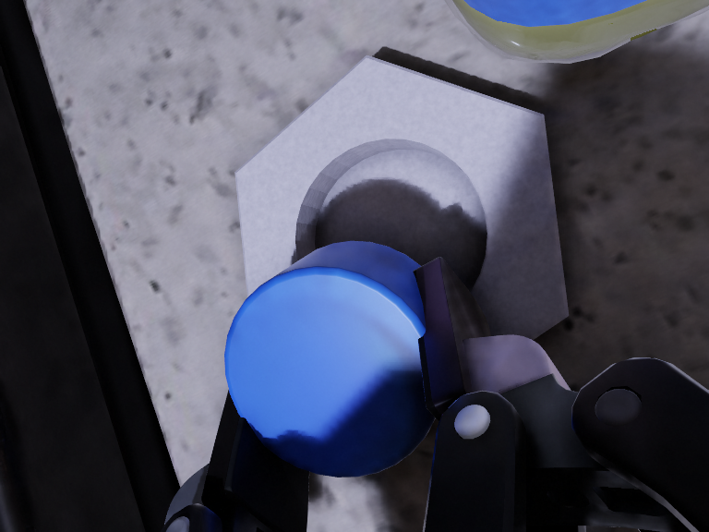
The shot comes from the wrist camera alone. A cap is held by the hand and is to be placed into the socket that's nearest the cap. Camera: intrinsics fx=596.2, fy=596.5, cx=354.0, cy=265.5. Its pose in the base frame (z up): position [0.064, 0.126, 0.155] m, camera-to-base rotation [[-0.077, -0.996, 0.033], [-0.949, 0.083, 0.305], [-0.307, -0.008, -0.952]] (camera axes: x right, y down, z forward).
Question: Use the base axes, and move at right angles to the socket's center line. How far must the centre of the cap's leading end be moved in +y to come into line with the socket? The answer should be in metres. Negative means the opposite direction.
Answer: -0.006
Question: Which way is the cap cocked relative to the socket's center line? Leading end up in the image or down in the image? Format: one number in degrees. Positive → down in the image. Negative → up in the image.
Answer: -14
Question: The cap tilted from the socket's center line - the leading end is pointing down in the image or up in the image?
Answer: up
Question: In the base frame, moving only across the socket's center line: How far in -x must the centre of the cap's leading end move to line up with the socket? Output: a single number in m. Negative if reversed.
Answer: -0.021
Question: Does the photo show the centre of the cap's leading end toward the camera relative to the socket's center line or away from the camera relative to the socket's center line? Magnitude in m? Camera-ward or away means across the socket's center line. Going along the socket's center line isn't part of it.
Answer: 0.005 m away
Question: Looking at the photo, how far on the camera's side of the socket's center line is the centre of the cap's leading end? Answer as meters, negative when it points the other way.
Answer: -0.005
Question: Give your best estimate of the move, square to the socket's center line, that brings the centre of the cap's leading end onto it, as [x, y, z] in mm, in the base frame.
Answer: [21.1, -5.6, 0.0]
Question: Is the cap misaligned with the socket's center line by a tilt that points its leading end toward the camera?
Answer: no
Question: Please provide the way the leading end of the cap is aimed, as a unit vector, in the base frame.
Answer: [0.24, 0.03, -0.97]
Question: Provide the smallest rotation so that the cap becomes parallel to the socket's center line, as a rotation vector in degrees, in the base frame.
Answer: [-2, 14, 0]
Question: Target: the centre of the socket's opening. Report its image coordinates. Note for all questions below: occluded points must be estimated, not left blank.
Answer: (386, 237)
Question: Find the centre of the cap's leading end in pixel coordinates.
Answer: (361, 331)
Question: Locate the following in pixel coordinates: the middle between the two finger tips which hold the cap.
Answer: (358, 334)
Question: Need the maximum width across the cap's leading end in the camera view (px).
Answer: 187
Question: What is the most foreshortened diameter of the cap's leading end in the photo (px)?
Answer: 170
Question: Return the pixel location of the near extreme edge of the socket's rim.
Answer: (487, 227)
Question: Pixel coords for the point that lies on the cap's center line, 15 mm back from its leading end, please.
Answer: (343, 355)
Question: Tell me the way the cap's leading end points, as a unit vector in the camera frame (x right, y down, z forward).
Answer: [0.25, -0.23, 0.94]
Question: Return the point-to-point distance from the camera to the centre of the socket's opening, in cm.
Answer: 14.1 cm
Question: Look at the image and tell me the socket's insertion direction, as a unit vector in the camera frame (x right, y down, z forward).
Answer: [0.31, 0.01, 0.95]
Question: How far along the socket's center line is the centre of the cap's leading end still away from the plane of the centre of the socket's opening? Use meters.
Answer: 0.008 m
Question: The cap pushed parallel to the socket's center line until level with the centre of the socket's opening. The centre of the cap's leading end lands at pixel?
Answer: (370, 328)
